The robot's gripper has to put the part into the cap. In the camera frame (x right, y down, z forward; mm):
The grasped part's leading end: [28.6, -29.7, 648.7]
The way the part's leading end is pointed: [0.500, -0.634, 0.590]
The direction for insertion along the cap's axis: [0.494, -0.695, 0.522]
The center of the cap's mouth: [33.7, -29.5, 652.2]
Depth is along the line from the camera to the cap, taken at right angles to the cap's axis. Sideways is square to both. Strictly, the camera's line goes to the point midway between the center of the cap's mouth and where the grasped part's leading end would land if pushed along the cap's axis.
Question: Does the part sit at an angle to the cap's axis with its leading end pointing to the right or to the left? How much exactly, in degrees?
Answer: 2 deg right
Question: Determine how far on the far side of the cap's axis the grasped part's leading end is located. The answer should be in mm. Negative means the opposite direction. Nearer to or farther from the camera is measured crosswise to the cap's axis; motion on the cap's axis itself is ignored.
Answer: -1.6
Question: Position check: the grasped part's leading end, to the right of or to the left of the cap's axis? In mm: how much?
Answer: 4.2 mm left
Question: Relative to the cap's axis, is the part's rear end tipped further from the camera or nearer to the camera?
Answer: nearer
